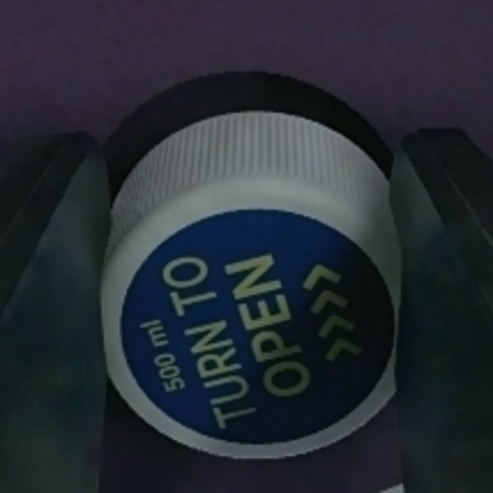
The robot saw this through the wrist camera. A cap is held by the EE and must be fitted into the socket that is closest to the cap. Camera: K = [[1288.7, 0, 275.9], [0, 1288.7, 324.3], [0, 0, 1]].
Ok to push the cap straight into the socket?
Not yet. Tilt the cap's back end 6° toward the camera, pivoting on its leading end. Then push it straight in.
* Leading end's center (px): (256, 252)
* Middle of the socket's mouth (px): (245, 235)
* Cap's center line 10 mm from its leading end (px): (257, 300)
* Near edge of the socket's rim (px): (248, 70)
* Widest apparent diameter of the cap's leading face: 299 px
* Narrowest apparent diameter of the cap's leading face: 265 px
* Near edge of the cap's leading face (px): (259, 110)
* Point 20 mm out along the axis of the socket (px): (243, 313)
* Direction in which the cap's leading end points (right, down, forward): [-0.02, -0.51, 0.86]
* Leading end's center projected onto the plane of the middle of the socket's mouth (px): (256, 237)
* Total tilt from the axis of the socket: 6°
